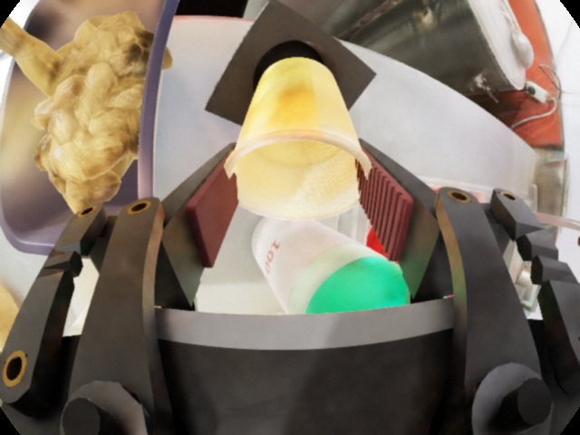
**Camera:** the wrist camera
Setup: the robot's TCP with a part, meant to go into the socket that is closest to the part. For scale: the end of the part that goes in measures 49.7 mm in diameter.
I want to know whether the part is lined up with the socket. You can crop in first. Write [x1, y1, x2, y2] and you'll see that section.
[220, 40, 430, 250]
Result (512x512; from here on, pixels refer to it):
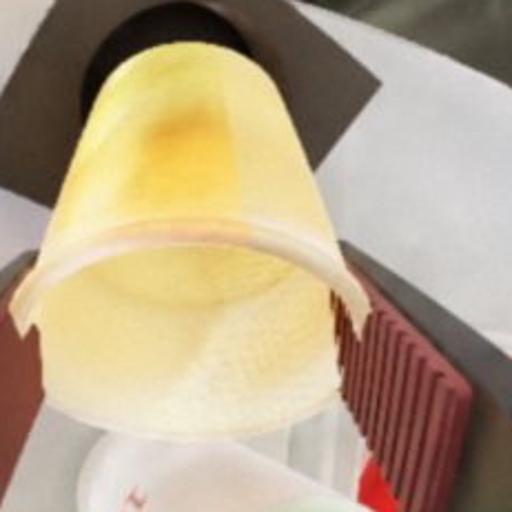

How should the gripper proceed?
Swing the part's tail end 12° right and 21° up in the image, pivoting on its leading end. Move the part 2.5 mm right and 2.5 mm up in the image. Then guide it straight in.

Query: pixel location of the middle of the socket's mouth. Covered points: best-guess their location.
[188, 102]

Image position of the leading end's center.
[189, 120]

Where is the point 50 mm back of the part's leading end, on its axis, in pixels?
[190, 268]

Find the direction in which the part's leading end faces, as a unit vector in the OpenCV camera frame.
[0.02, -0.90, 0.44]

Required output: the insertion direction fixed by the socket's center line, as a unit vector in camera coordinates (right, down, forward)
[-0.21, -0.67, 0.71]

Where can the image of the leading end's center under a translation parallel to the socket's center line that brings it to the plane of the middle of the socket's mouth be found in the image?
[179, 112]
